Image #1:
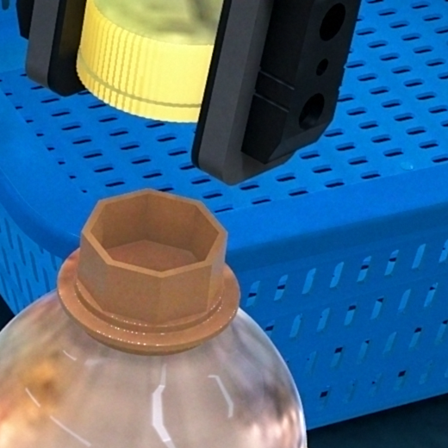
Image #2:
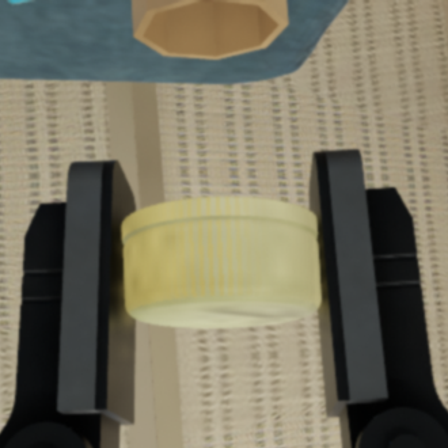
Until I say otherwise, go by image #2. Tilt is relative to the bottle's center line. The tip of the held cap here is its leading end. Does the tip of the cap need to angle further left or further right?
Further left

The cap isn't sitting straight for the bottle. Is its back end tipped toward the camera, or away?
Toward
